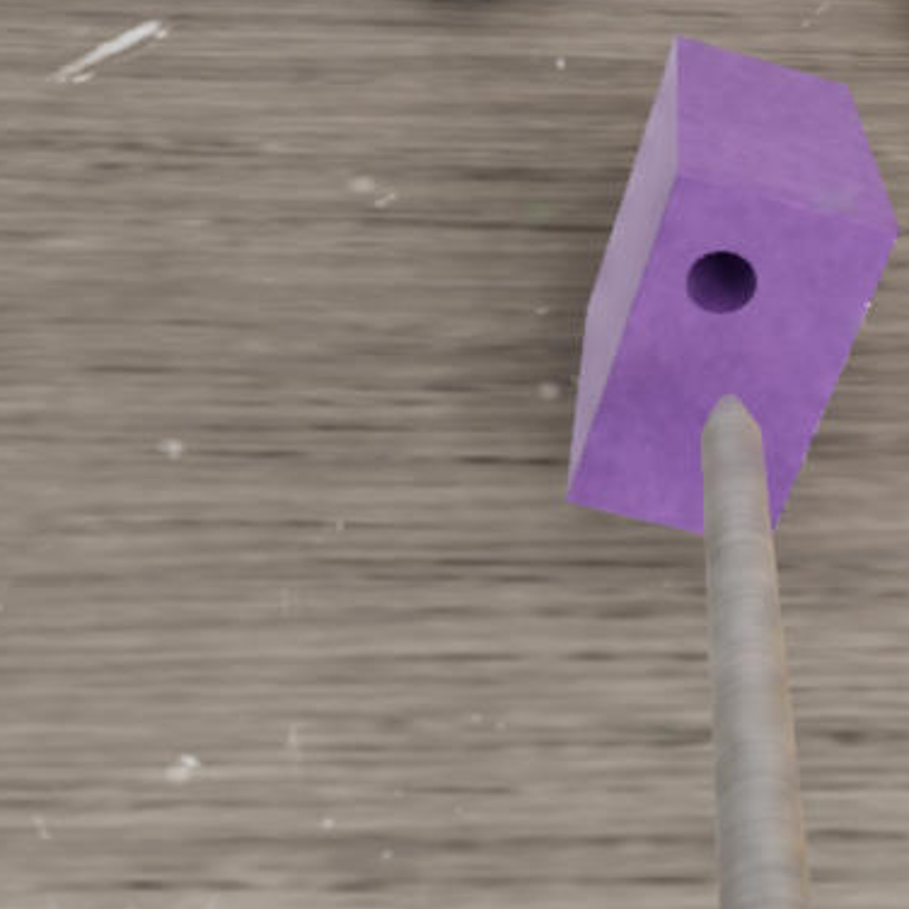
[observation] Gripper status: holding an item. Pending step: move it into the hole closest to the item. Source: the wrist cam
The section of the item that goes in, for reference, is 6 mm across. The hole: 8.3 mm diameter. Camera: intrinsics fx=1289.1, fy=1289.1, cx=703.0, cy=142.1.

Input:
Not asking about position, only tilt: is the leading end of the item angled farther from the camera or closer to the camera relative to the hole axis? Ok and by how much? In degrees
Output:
0°
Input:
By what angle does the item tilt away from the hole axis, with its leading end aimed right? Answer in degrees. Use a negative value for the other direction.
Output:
0
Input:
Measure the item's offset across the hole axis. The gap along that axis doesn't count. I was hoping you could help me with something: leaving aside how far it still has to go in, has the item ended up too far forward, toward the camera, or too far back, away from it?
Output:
back
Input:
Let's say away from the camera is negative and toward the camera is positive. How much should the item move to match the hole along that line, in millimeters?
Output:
+3.4 mm
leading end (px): (728, 401)
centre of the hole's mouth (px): (721, 282)
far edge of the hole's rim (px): (723, 313)
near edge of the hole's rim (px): (719, 251)
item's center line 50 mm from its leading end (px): (760, 830)
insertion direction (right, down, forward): [-0.02, -0.39, 0.92]
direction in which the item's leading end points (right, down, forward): [-0.03, -0.40, 0.92]
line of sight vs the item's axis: 35°
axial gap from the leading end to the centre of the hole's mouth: 18.8 mm
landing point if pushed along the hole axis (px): (721, 308)
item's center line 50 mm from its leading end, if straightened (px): (759, 825)
